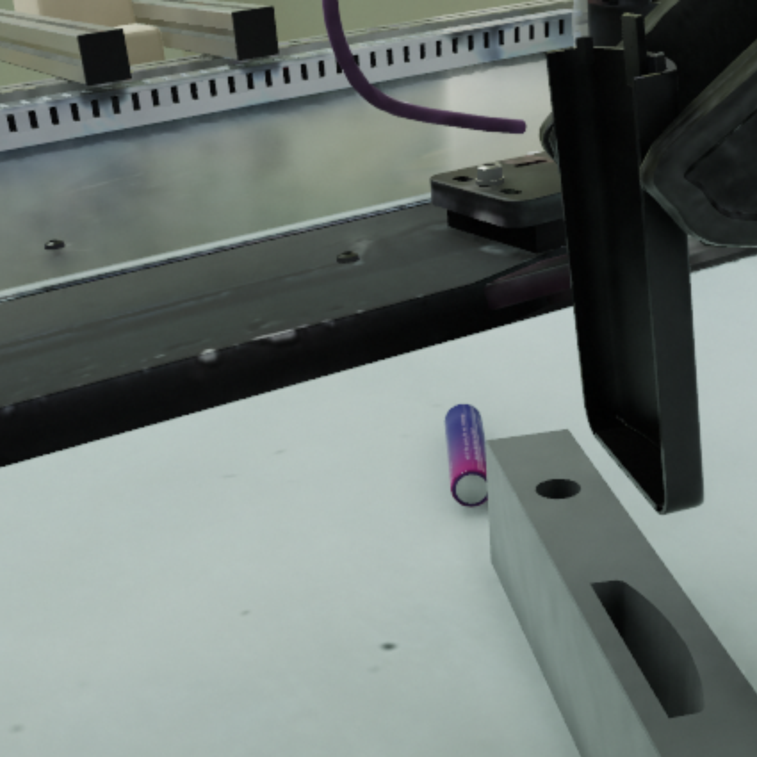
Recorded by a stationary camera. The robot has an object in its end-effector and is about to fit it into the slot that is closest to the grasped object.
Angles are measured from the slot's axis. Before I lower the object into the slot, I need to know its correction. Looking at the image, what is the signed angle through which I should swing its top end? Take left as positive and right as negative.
-6°

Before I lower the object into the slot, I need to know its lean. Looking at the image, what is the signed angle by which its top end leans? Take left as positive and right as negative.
6°

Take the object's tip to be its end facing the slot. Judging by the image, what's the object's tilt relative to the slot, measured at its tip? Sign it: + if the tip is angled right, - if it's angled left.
6°

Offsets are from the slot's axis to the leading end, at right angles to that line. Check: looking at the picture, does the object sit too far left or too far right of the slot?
Too far left
